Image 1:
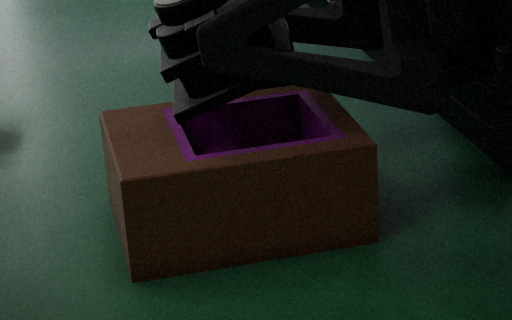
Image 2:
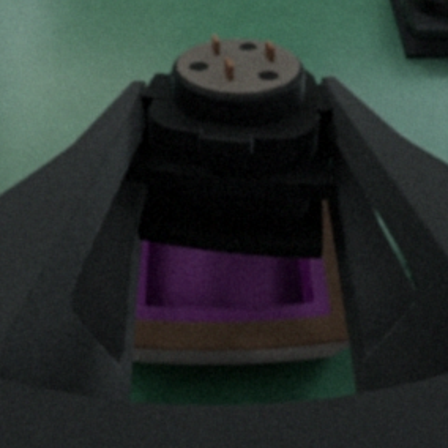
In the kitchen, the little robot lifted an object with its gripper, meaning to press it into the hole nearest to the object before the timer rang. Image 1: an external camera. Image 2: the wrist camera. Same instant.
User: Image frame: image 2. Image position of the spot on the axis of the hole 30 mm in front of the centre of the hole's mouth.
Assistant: (226, 178)

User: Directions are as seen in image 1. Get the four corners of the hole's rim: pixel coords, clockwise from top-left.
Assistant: (173, 111), (298, 94), (332, 135), (195, 155)

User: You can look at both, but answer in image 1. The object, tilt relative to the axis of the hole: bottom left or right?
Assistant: Right

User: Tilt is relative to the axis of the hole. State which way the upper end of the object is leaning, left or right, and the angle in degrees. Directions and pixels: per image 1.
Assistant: Left, 21.2 degrees

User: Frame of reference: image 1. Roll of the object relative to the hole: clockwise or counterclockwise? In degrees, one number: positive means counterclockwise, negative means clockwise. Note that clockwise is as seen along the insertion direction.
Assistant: -10.4

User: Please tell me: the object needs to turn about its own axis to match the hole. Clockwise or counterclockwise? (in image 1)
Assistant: Counterclockwise

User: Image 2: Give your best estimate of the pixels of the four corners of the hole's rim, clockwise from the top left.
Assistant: (148, 155), (295, 155), (314, 302), (136, 305)

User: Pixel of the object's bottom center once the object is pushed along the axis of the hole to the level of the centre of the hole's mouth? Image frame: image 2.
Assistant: (233, 216)

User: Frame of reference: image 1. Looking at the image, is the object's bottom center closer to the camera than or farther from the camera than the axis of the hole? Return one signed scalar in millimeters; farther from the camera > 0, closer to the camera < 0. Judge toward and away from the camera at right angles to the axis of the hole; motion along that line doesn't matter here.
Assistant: 2.0

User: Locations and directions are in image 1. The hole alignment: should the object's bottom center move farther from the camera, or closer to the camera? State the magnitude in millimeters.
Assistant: 2.0 mm closer

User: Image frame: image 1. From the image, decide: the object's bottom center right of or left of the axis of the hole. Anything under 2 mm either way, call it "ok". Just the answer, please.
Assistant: Left

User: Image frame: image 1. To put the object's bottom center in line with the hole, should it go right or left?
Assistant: Right

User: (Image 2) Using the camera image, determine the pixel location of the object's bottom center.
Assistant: (236, 189)

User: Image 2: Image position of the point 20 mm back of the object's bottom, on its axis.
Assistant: (237, 123)

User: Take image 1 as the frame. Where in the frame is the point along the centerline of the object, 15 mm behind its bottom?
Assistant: (216, 36)

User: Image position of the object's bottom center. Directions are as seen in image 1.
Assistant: (235, 73)

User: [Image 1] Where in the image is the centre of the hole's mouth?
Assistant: (250, 122)

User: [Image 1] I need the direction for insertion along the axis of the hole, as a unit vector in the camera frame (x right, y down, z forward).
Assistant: [0.06, 0.92, 0.39]

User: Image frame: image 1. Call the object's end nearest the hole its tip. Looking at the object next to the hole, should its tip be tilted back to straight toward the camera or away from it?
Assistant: Its tip should be tilted back toward the camera.

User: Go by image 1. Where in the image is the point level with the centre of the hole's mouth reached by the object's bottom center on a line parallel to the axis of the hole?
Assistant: (238, 121)

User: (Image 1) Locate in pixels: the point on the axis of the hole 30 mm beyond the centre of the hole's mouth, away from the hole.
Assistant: (244, 40)

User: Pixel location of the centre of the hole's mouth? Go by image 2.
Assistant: (223, 227)

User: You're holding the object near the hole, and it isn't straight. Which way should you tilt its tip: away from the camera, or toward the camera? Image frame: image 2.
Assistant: away

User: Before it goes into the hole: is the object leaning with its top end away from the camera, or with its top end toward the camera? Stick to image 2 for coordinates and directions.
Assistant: away
